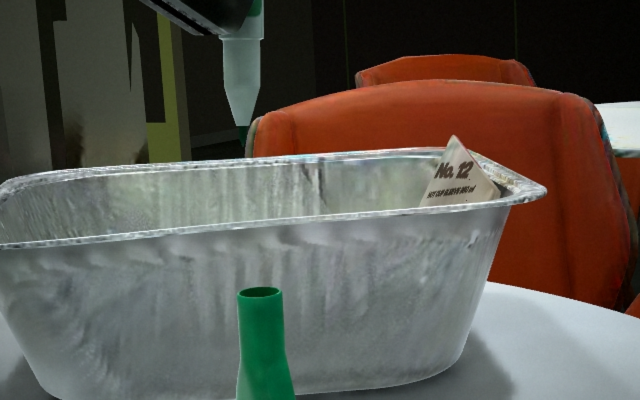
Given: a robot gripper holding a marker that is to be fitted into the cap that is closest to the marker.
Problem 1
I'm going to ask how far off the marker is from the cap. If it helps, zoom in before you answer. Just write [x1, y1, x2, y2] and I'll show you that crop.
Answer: [30, 0, 360, 330]
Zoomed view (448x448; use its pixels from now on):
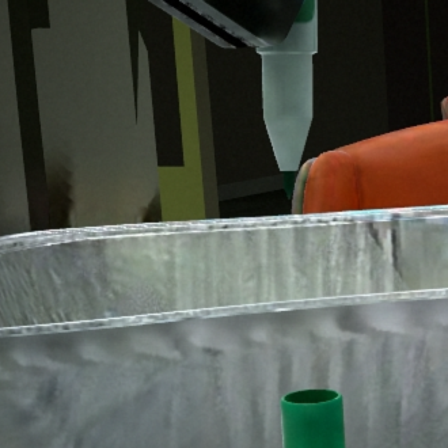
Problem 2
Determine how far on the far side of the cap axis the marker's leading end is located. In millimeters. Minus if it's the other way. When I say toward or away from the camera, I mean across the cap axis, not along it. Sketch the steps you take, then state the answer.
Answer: Lower end at (289, 200), cap at (311, 396)
Gap along the axis ≈ 33.9 mm
Pushed straight in, it lands at (301, 393)
Its miss has a component of 4.1 px away from the camera
Scale that way ≈ 1.43 px/mm
Offset = 4.1 / 1.43 = 2.9 mm
Answer: 2.9
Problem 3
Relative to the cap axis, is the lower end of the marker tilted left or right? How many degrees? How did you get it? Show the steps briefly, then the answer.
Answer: Lower end at (289, 200)
20 mm back along its center line: (287, 81)
If it were straight, that would be at (281, 82)
The difference has a component of 5.8 px right
At about 5.95 px/mm, that's 5.8 / 5.95 = 1.0 mm
Its rear end leans asin(1.0 / 20) = 3° that way, so its lower end points left
Answer: Left, 3 degrees
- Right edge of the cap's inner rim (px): (338, 394)
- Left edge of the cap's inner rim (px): (283, 398)
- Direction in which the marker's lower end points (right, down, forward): [0.01, 0.99, 0.13]
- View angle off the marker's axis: 85 degrees
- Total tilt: 3 degrees
